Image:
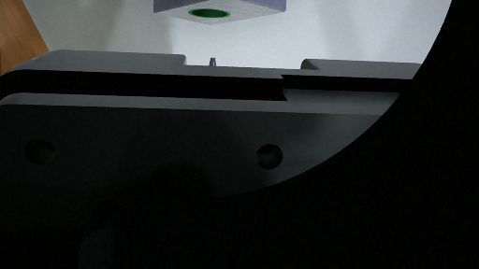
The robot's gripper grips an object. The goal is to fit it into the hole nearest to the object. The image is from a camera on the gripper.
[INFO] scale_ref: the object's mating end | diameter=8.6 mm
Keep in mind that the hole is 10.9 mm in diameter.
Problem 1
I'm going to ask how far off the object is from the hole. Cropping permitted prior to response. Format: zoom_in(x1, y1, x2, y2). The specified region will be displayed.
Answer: zoom_in(160, 0, 260, 100)
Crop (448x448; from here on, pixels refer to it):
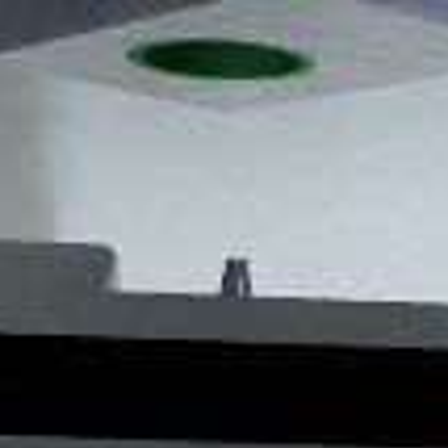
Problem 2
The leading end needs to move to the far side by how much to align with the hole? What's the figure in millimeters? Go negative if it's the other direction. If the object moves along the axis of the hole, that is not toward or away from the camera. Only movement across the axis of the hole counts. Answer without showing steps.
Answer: 2
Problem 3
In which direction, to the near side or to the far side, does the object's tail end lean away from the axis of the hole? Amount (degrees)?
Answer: far side, 4 degrees
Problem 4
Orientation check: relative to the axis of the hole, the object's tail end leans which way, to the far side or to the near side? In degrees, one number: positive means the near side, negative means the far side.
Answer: -4
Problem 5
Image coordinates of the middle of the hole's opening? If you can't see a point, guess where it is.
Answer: (220, 60)
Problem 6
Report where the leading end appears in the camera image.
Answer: (237, 259)
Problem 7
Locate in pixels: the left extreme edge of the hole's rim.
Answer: (139, 56)
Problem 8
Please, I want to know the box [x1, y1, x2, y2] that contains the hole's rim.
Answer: [140, 42, 300, 77]
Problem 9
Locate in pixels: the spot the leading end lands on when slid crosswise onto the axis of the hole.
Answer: (212, 261)
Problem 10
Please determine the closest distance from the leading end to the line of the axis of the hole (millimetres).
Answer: 2 mm
